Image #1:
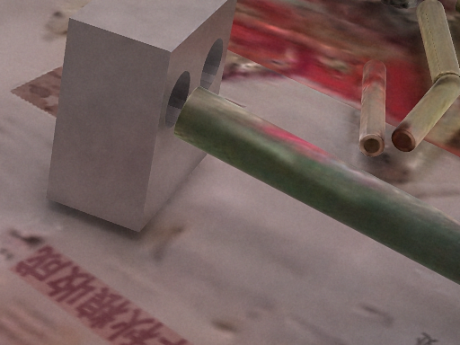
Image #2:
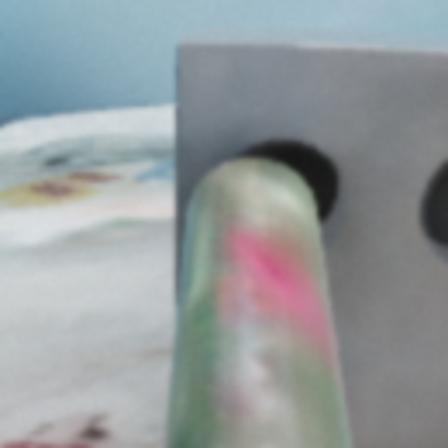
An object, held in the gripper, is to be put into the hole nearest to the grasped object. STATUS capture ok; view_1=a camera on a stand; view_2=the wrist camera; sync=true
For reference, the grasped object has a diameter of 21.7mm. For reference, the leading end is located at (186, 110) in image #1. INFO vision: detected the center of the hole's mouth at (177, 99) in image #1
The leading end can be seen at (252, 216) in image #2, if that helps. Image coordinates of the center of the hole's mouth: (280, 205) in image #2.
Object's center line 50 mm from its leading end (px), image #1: (300, 169)
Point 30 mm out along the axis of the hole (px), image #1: (248, 123)
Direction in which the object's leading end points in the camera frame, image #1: [-0.88, -0.46, 0.14]
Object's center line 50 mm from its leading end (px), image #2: (255, 362)
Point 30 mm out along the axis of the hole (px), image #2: (288, 249)
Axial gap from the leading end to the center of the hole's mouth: 6 mm
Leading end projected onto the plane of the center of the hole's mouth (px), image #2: (251, 208)
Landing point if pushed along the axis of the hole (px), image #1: (172, 106)

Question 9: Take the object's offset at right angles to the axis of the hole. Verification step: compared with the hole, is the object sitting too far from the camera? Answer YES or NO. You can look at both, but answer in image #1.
NO

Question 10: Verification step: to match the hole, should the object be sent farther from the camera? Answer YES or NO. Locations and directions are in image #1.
YES

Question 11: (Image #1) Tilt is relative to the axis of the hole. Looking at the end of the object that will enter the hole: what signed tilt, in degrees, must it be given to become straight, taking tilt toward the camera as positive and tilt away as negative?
-4°

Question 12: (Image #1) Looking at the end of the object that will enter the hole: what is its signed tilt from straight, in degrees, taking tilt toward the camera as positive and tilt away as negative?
4°

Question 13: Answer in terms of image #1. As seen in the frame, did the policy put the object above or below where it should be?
Below

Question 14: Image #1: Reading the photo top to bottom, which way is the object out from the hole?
Toward the bottom

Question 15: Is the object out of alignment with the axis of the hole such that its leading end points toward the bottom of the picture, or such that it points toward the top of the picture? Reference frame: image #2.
Up
